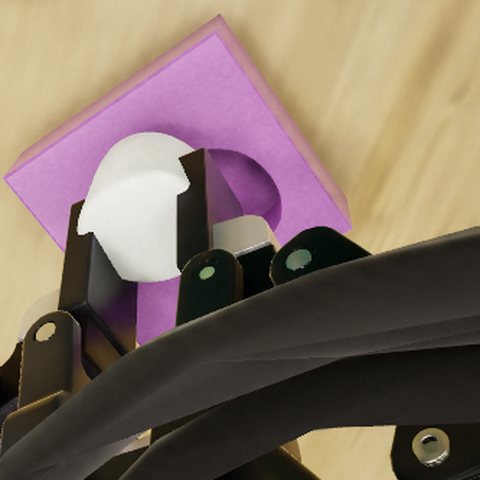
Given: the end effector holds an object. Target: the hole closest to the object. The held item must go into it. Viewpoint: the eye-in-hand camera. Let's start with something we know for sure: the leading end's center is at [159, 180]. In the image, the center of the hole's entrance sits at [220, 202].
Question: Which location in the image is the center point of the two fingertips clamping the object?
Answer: [157, 206]
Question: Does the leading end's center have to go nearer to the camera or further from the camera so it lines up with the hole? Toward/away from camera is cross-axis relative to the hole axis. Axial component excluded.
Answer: Further
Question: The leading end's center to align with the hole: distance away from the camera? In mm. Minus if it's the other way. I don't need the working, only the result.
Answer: 5.1
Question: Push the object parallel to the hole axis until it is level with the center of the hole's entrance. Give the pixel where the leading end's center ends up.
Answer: [161, 171]
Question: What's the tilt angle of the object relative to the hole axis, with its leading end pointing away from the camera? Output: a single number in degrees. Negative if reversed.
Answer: -1
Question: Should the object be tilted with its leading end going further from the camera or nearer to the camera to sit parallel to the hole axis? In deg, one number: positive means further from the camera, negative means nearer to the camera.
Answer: 1
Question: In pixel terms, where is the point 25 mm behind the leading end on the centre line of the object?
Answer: [145, 223]
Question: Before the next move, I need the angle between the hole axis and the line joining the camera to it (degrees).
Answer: 24°
